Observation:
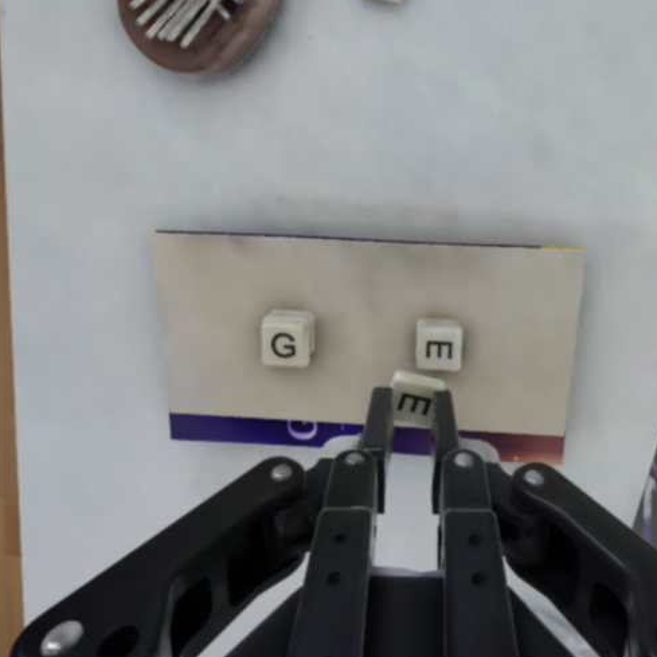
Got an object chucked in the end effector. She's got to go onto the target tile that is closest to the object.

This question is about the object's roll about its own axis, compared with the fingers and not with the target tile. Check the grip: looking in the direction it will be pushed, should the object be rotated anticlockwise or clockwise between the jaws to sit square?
It should be rotated anticlockwise between the jaws.
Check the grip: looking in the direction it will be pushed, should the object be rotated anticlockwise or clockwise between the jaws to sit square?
It should be rotated anticlockwise between the jaws.
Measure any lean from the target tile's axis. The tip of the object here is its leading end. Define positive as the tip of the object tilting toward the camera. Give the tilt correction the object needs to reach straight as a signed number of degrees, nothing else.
-9.1
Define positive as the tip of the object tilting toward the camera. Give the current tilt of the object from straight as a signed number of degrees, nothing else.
9.1
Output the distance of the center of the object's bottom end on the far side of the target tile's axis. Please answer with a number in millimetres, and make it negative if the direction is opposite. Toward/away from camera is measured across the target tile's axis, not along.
7
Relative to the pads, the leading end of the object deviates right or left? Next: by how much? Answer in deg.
right, 0.4 deg
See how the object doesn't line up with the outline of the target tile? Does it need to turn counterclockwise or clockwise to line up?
counterclockwise
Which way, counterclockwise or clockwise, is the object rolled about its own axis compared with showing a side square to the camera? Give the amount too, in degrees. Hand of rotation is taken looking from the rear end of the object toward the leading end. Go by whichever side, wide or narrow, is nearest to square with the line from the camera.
clockwise, 13.7 deg
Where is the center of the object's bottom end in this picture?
[413, 395]
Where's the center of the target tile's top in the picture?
[438, 350]
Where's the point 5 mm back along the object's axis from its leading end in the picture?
[413, 404]
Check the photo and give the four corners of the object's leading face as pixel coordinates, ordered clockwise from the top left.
[395, 369], [445, 380], [431, 419], [382, 409]
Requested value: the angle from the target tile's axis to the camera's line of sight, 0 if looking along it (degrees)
25.1 deg
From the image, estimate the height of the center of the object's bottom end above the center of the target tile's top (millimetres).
27 mm
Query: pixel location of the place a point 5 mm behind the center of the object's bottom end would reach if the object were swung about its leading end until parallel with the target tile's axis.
[412, 402]
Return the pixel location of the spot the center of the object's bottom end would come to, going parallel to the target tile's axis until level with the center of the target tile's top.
[420, 361]
